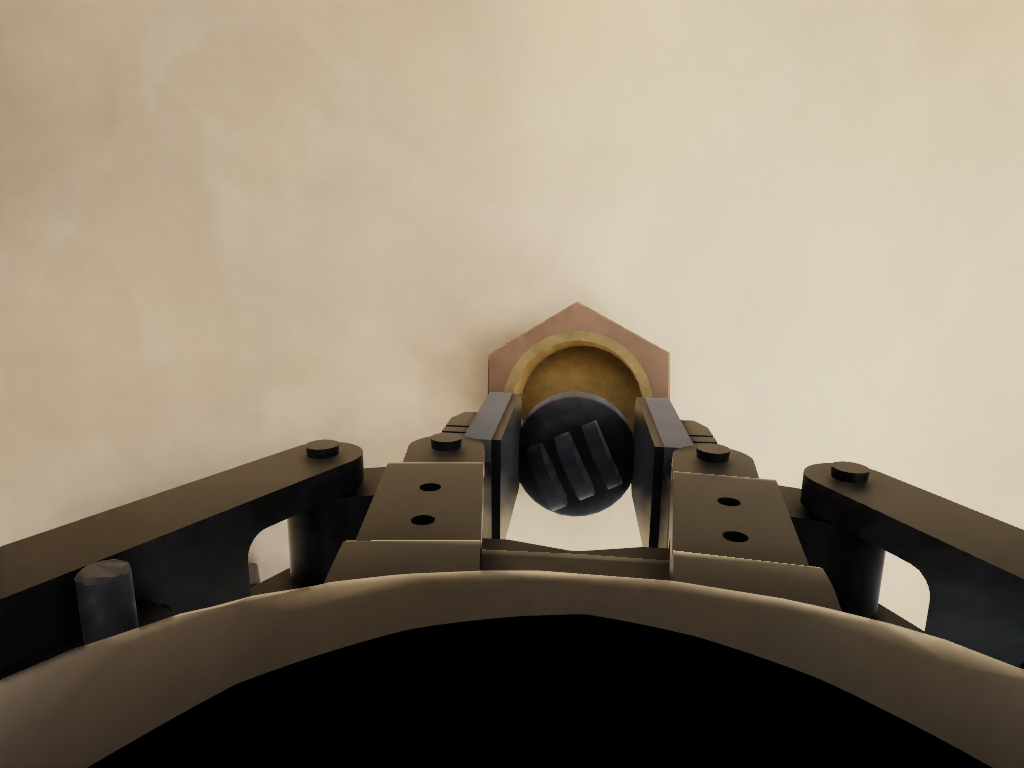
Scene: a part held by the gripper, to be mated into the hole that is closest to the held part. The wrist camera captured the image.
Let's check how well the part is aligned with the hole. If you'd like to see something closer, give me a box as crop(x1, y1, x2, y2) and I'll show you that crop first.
crop(410, 310, 790, 690)
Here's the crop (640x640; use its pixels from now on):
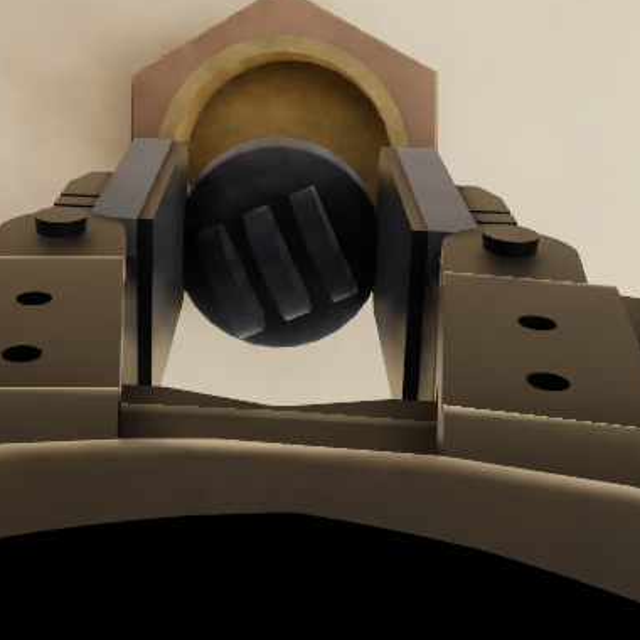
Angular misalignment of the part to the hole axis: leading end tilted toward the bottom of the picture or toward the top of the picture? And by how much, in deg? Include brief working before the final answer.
Leading end at x=278, y=233
20 mm back along its center line: x=276, y=276
If it were straight, that would be at x=262, y=240
The difference has a component of 36.2 px toward the bottom of the picture
At about 8.43 px/mm, that's 36.2 / 8.43 = 4.3 mm
Its back end leans asin(4.3 / 20) = 12° that way, so its leading end points toward the top of the picture
So: 12° up
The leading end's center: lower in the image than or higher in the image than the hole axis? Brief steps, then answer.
Leading end at x=278, y=233, hole at x=280, y=161
Gap along the axis ≈ 4.1 mm
Pushed straight in, it lands at x=280, y=231
Its miss has a component of 70.6 px toward the bottom of the picture
Scale that way ≈ 7.19 px/mm
Offset = 70.6 / 7.19 = 9.8 mm
So: lower
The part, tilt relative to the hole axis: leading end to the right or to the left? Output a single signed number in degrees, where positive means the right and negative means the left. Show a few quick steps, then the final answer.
Leading end at x=278, y=233
20 mm back along its center line: x=276, y=276
If it were straight, that would be at x=262, y=240
The difference has a component of 14.0 px to the right
At about 8.39 px/mm, that's 14.0 / 8.39 = 1.7 mm
Its back end leans asin(1.7 / 20) = 5° that way, so its leading end points to the left
So: -5
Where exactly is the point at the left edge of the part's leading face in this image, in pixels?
x=179, y=234
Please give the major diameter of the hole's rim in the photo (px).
222
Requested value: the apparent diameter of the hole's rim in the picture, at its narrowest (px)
219
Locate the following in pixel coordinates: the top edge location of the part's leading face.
x=277, y=135
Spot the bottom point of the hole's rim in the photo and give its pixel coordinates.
x=280, y=272
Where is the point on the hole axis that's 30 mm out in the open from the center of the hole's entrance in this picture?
x=256, y=157
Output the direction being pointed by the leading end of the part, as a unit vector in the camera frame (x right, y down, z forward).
[0.10, -0.17, 0.98]
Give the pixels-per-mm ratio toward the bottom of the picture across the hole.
7.2
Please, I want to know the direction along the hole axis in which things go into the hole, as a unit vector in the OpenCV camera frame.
[0.18, 0.05, 0.98]
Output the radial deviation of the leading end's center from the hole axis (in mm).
9.8
